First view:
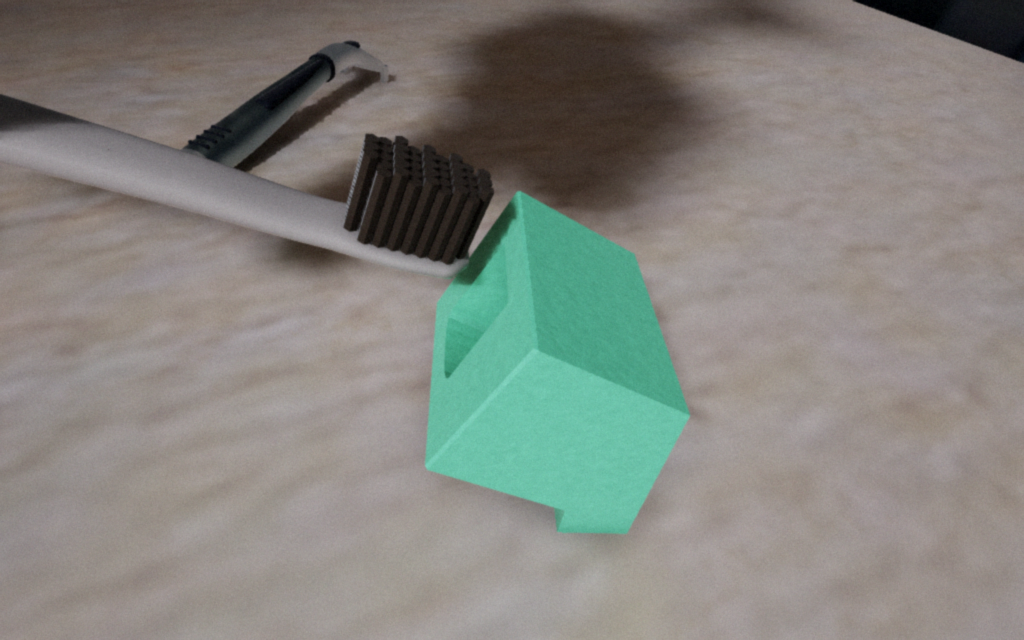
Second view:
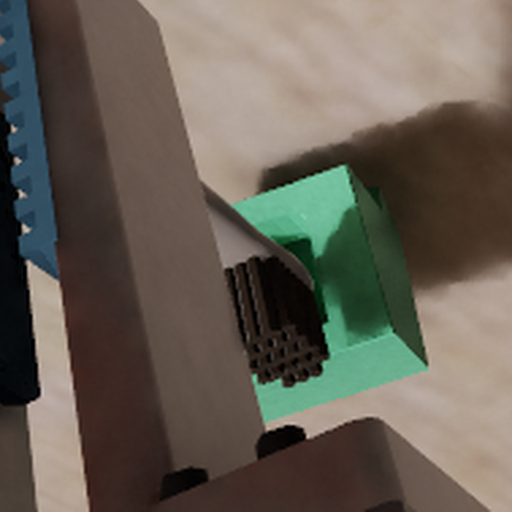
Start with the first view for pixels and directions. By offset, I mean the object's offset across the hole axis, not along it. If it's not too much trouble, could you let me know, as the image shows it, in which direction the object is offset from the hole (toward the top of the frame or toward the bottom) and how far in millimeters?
Toward the top of the frame, 13.4 mm
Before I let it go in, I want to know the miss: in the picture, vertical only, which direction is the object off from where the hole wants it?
Up
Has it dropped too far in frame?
No
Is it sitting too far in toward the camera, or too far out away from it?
Too far in toward the camera
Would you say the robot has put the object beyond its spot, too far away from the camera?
No
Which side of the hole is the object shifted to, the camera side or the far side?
The camera side, 4.4 mm.
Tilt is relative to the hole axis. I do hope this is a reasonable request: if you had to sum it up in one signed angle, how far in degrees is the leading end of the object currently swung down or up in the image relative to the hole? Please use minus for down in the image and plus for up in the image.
+11°
